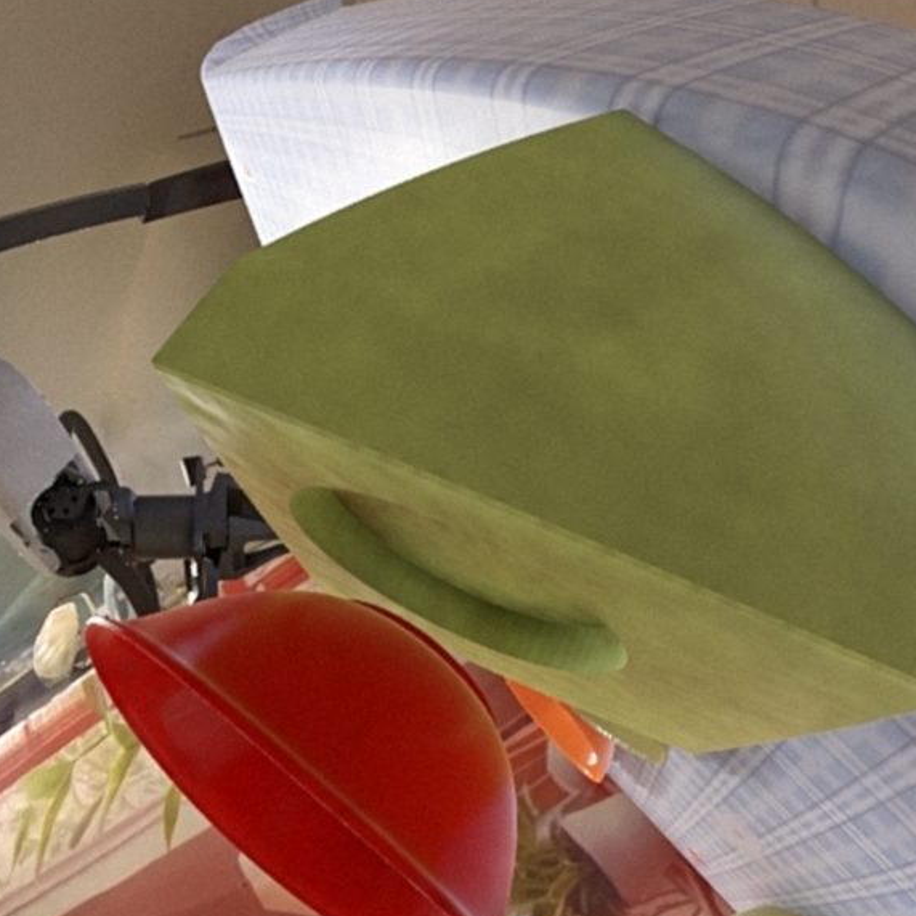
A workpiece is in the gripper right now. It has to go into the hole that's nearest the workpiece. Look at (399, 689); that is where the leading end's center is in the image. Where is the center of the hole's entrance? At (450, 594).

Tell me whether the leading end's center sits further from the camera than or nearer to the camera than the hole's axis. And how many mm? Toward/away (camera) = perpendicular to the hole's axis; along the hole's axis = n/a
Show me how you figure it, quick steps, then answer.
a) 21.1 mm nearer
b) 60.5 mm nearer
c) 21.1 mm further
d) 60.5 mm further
Leading end at (399, 689), hole at (450, 594)
Gap along the axis ≈ 21.8 mm
Pushed straight in, it lands at (438, 611)
Its miss has a component of 20.3 px further from the camera
Scale that way ≈ 0.96 px/mm
Offset = 20.3 / 0.96 = 21.1 mm
=> c
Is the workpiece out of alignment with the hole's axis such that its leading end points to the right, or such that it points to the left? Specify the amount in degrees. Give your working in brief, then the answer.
Leading end at (399, 689)
30 mm back along its center line: (319, 778)
If it were straight, that would be at (344, 799)
The difference has a component of 29.6 px to the left
At about 4.45 px/mm, that's 29.6 / 4.45 = 6.7 mm
Its tail end leans asin(6.7 / 30) = 13° that way, so its leading end points to the right
=> 13° right
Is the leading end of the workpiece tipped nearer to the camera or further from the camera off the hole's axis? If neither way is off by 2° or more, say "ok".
Further
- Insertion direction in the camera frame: [0.42, -0.83, 0.37]
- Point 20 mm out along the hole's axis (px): (408, 678)
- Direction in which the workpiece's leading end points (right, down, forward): [0.51, -0.50, 0.70]
